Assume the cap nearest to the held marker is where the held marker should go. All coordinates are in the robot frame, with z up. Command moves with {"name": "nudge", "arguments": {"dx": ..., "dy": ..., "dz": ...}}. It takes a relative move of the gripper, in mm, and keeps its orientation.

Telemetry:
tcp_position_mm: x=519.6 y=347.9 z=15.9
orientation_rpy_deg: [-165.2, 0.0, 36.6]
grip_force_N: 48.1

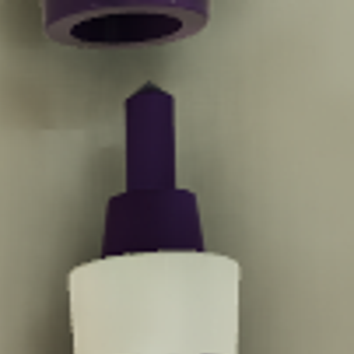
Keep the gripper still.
{"name": "nudge", "arguments": {"dx": 0.0, "dy": 0.0, "dz": 0.0}}
